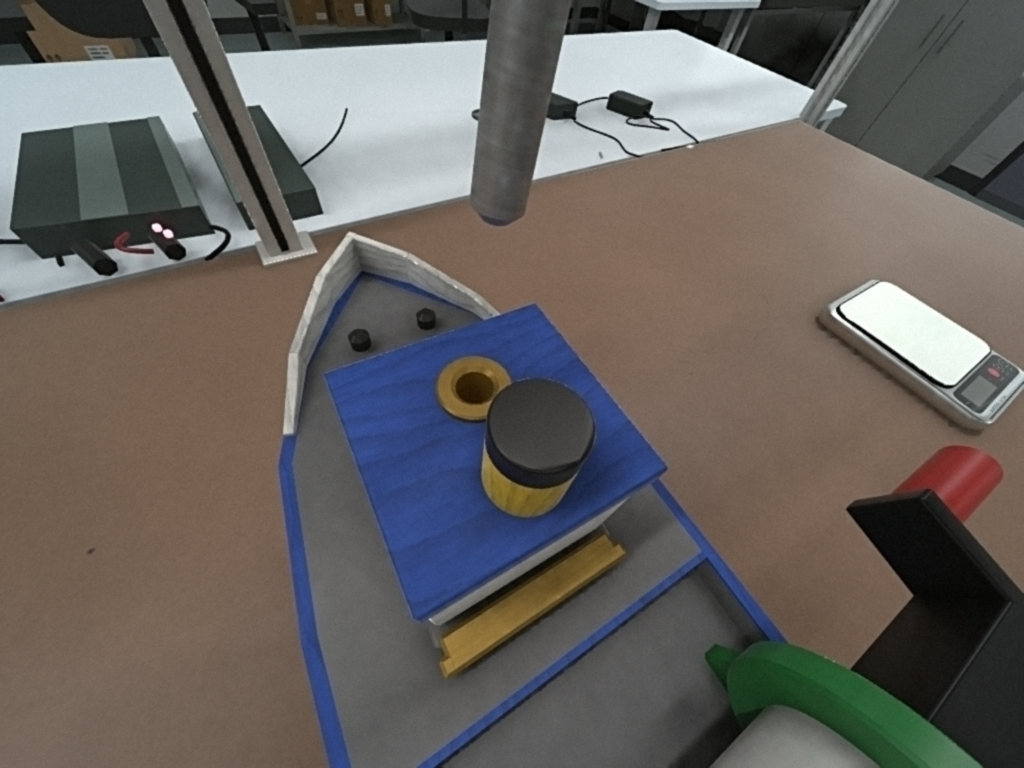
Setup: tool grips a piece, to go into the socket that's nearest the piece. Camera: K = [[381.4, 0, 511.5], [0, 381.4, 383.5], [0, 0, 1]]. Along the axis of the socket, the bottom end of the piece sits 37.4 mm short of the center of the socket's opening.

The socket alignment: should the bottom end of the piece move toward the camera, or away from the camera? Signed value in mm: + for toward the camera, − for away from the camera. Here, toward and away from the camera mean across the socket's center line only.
3.6

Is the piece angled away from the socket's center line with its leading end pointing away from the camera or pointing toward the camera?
toward
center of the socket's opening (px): (474, 384)
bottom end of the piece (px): (495, 218)
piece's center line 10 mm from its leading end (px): (508, 141)
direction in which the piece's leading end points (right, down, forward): [-0.19, 0.65, 0.73]
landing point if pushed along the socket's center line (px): (484, 372)
